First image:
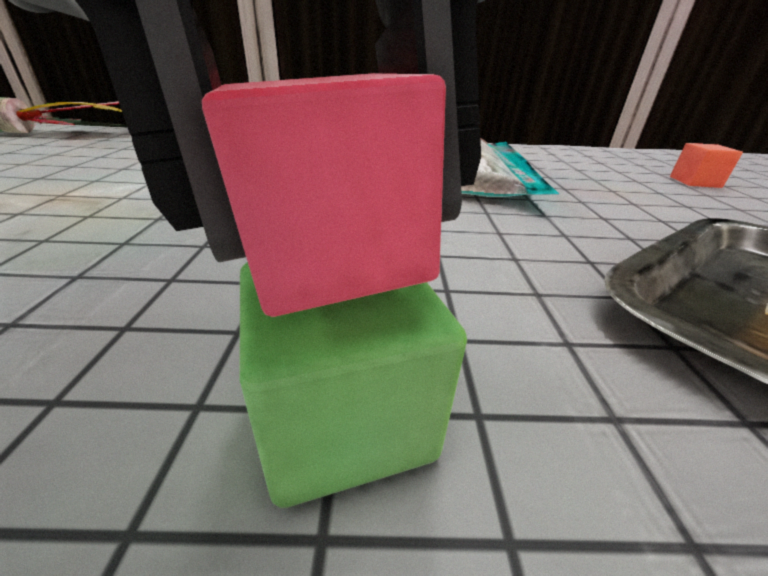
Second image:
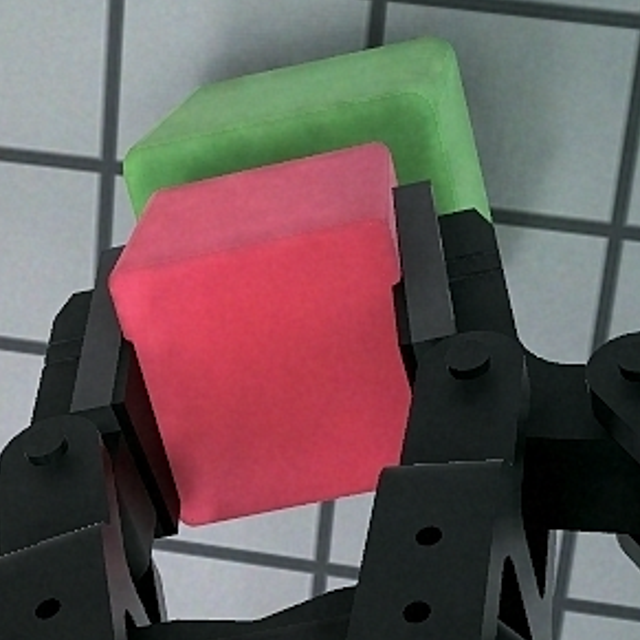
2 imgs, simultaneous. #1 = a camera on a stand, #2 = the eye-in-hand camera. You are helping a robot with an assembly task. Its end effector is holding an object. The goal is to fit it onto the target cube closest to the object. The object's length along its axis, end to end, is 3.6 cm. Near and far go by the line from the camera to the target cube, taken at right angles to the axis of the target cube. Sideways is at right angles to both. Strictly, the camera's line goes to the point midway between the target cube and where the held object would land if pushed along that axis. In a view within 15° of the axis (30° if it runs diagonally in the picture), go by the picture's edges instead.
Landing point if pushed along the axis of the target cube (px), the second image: (307, 257)
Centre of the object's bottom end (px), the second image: (296, 279)
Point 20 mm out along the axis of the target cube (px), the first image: (339, 216)

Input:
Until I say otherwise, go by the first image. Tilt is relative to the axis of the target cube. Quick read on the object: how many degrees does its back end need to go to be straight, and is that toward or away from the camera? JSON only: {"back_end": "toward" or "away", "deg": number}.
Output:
{"back_end": "toward", "deg": 2}
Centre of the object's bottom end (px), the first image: (339, 260)
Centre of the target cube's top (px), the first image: (341, 290)
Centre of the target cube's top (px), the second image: (306, 274)
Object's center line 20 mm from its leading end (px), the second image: (287, 330)
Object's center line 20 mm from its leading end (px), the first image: (327, 173)
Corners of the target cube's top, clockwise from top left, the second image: (119, 159), (424, 95), (490, 387), (197, 437)
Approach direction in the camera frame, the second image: [0.12, -0.29, 0.95]

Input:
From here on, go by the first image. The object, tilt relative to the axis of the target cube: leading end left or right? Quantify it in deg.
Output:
Right, 6 deg

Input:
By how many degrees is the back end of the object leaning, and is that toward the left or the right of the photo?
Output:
6°, toward the left.

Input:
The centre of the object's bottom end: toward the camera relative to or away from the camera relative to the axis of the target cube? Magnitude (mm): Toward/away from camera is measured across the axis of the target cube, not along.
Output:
Toward, 2.6 mm

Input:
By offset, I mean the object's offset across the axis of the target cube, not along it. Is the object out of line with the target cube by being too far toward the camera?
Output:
Yes
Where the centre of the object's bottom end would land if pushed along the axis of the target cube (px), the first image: (340, 296)
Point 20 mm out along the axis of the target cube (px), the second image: (284, 319)
